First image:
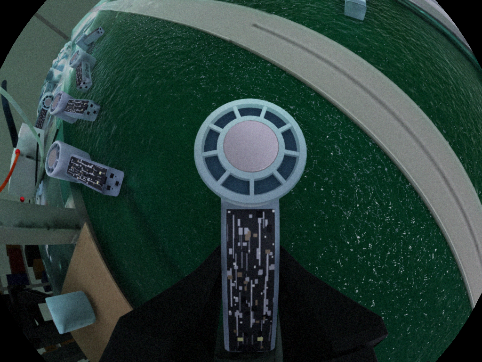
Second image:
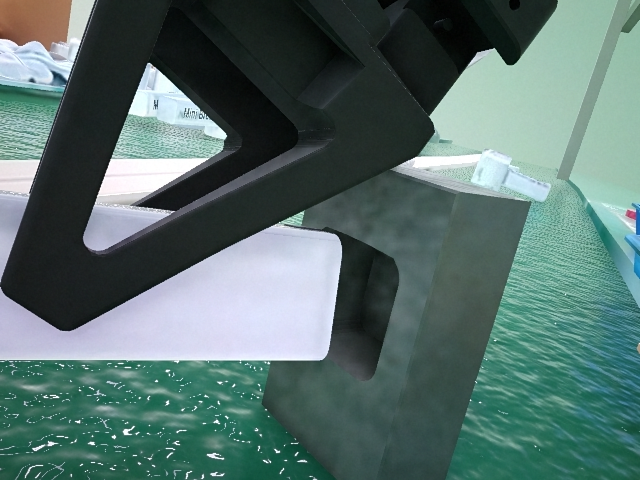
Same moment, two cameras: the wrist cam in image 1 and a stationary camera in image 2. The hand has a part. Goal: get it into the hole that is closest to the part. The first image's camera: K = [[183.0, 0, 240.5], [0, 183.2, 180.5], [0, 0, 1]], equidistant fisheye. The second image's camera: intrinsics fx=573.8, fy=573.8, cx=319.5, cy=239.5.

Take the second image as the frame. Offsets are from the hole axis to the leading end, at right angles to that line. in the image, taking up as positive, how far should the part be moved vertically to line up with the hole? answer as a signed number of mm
-3 mm
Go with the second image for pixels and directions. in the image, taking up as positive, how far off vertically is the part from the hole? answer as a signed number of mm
+3 mm
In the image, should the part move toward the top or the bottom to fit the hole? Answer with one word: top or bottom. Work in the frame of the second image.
bottom
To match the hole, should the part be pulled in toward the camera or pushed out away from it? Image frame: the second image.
Pulled in
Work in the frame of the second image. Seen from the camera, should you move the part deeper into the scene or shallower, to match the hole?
Shallower
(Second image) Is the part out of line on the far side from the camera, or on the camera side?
On the far side from the camera, 6 mm.
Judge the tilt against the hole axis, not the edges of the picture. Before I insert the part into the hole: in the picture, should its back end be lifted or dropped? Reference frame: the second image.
Dropped
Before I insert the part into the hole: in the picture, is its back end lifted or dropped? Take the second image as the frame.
Lifted
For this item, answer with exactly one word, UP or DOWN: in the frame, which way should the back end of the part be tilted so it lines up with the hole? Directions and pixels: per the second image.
DOWN
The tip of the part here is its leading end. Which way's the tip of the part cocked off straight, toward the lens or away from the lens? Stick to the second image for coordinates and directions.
Toward
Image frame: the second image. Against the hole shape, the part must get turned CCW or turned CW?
CW
